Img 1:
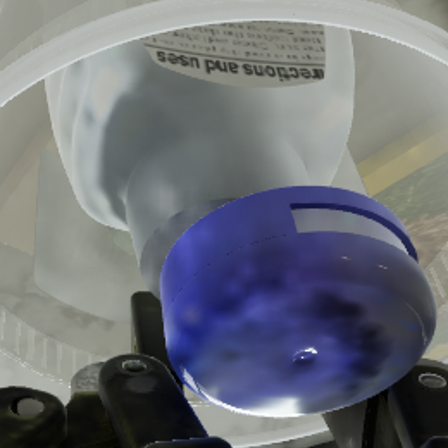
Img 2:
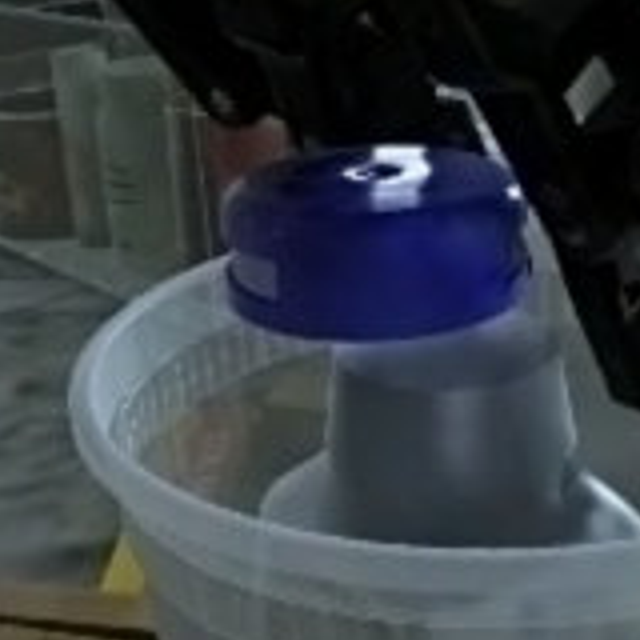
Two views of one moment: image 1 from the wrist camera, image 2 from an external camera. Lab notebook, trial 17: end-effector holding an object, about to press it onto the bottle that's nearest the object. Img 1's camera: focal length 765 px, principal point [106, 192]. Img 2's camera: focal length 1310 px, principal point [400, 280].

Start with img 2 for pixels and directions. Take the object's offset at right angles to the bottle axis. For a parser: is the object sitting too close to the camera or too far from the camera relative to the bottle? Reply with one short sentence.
It is too far from the camera.
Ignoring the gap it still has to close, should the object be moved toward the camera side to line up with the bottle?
Yes
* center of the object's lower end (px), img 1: [283, 275]
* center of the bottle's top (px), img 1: [227, 262]
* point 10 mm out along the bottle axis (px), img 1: [236, 307]
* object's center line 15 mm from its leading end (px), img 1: [303, 353]
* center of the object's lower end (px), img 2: [377, 286]
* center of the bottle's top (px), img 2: [446, 342]
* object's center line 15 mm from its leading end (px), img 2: [372, 178]
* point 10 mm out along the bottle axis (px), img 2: [443, 272]
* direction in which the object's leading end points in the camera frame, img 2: [0.04, 0.94, 0.33]
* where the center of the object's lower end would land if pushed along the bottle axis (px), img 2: [380, 339]
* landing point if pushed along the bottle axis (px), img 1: [275, 241]
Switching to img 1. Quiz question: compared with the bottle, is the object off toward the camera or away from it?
Toward it
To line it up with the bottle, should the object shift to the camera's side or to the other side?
the other side
